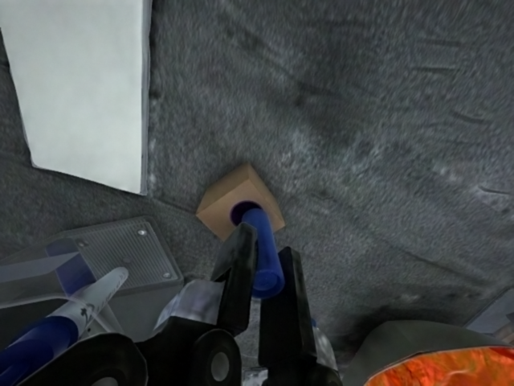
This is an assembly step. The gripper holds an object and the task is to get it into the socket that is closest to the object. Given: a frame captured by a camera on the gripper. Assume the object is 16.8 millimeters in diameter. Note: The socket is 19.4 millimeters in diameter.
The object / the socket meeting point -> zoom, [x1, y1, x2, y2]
[180, 190, 320, 330]
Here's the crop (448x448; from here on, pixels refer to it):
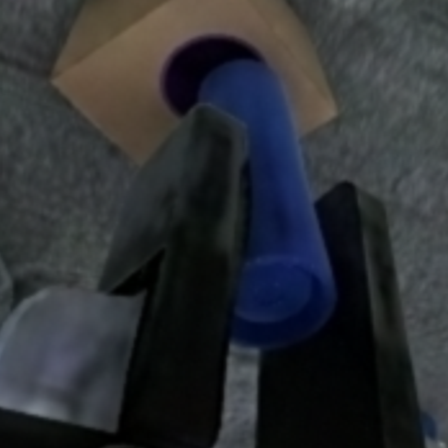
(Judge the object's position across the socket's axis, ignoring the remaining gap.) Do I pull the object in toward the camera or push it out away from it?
Pull it in toward the camera, 2.1 mm.
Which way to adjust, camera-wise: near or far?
Near.
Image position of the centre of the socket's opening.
(215, 83)
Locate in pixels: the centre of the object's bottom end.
(241, 97)
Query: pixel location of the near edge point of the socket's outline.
(211, 38)
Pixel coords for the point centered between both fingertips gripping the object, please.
(260, 195)
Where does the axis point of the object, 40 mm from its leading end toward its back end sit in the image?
(266, 272)
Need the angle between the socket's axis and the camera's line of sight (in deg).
32°
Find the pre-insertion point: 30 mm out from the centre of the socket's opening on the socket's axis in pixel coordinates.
(220, 194)
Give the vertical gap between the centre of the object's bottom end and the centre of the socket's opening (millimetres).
2.5 mm
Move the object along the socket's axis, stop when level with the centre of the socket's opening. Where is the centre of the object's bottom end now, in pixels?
(240, 90)
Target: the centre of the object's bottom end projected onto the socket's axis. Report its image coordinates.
(215, 90)
